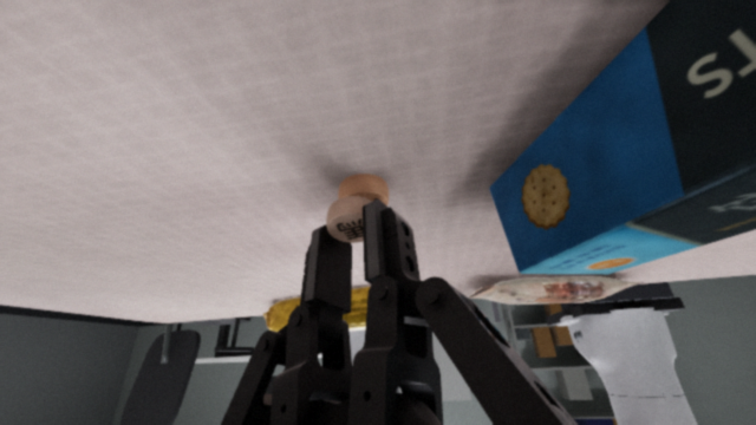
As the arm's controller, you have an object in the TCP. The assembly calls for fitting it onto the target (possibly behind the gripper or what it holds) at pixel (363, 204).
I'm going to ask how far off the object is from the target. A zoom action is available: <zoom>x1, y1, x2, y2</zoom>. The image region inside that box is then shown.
<zoom>290, 150, 410, 270</zoom>
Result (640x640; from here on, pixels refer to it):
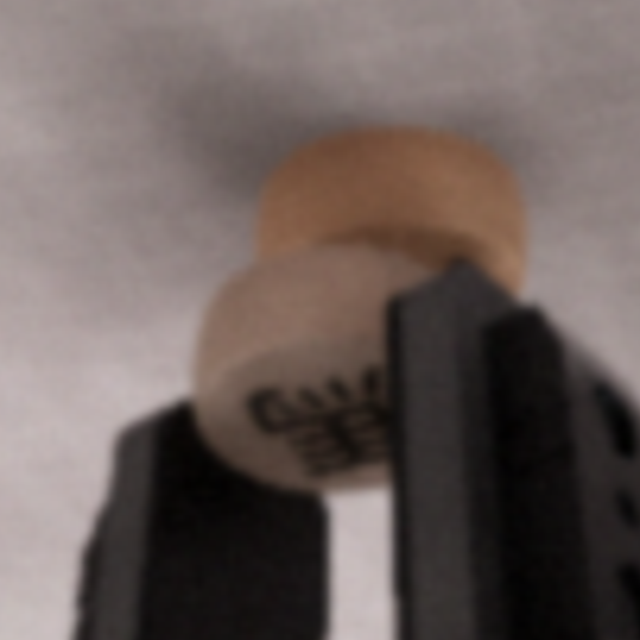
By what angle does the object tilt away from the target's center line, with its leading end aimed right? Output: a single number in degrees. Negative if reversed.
0
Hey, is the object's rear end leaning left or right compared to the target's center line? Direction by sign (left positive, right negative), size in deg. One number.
0
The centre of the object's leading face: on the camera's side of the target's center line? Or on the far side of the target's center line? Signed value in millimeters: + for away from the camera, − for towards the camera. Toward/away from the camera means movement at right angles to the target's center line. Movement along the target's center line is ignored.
-1
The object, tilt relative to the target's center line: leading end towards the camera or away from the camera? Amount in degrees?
12° away
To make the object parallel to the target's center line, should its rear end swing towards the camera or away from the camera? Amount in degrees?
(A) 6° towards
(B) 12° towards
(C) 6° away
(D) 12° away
D
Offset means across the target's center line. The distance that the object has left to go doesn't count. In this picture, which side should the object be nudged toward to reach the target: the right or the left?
It should be nudged toward the right.
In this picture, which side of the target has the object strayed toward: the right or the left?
It has strayed toward the left.
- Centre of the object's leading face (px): [337, 328]
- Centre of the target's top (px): [393, 289]
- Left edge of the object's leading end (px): [200, 330]
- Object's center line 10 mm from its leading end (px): [337, 418]
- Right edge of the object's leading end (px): [473, 326]
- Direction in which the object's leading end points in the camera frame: [-0.05, -0.79, 0.61]
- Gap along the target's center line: 4 mm
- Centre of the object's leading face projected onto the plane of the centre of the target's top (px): [337, 287]
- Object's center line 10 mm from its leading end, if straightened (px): [338, 429]
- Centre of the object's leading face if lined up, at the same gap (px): [394, 330]
